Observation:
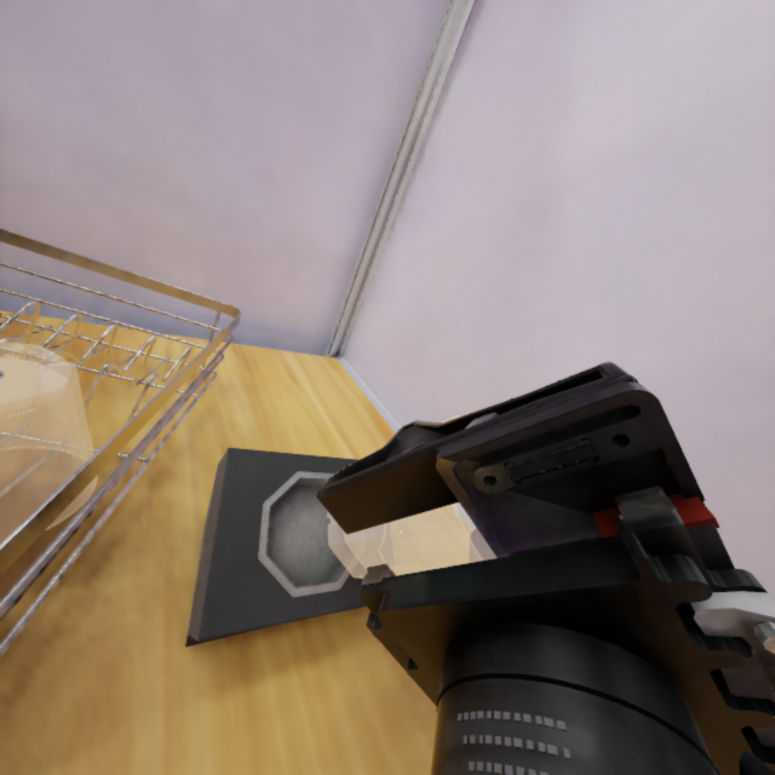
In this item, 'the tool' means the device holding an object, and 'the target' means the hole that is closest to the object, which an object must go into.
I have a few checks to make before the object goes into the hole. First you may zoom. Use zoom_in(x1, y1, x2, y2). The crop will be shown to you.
zoom_in(220, 400, 490, 670)
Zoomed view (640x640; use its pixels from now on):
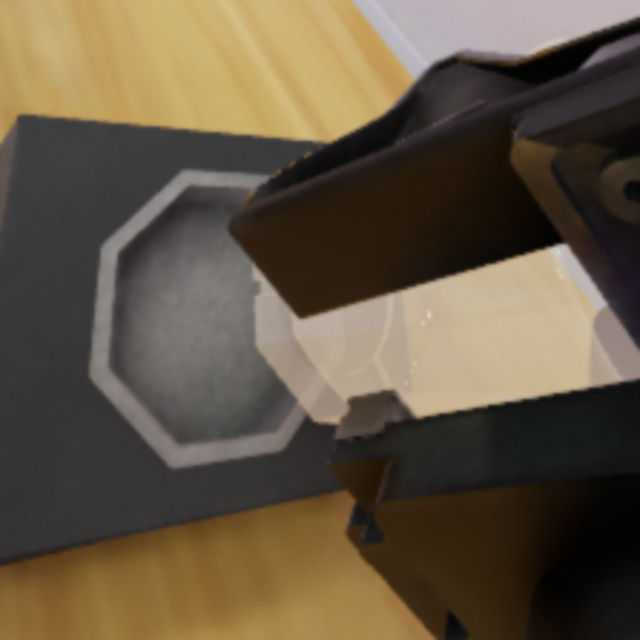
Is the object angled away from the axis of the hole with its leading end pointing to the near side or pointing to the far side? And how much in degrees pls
near side, 16°
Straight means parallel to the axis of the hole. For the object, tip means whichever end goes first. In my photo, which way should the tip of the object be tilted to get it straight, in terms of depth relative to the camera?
Away from the camera
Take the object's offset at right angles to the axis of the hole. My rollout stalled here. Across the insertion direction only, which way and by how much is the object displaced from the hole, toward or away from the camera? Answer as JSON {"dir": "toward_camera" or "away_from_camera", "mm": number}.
{"dir": "away_from_camera", "mm": 20.3}
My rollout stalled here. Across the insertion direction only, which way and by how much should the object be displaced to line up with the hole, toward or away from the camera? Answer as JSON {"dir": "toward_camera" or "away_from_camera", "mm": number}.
{"dir": "toward_camera", "mm": 20.3}
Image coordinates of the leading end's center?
(336, 288)
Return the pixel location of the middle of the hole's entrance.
(231, 303)
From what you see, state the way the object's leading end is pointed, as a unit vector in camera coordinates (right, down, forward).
[-0.77, 0.40, 0.50]
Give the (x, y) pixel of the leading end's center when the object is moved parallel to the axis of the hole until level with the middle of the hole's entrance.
(294, 301)
